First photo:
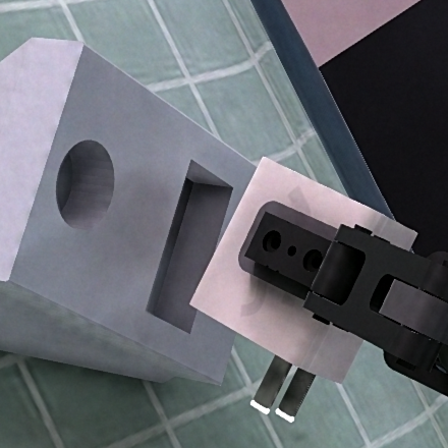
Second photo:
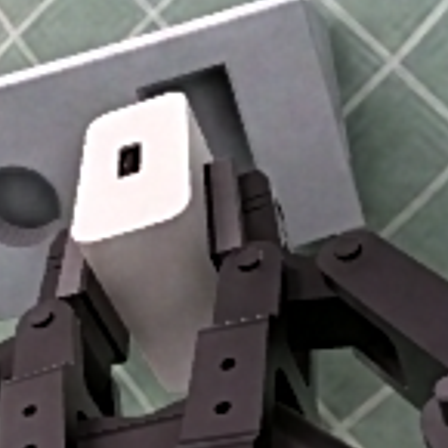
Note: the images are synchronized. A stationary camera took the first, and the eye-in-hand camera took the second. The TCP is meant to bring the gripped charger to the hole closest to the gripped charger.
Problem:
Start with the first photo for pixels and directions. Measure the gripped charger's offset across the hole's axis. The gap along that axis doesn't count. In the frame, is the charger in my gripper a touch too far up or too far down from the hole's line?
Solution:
up
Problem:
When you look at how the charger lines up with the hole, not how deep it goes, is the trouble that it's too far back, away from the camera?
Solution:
No
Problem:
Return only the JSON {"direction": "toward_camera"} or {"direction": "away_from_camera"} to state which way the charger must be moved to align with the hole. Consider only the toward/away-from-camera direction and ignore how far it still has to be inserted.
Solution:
{"direction": "away_from_camera"}
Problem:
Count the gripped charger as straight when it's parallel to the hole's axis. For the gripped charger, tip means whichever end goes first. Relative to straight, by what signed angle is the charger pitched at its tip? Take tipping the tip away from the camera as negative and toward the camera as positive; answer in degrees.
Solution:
-7°
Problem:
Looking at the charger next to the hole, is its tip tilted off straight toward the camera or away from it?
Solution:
Its tip is tilted off away from the camera.
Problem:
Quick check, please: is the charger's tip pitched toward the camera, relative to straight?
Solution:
No
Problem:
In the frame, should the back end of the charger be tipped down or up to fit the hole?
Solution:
up
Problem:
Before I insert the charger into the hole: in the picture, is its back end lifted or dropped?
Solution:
Dropped
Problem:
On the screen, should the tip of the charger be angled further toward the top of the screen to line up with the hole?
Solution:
No
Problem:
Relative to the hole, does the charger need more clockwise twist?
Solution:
Yes.
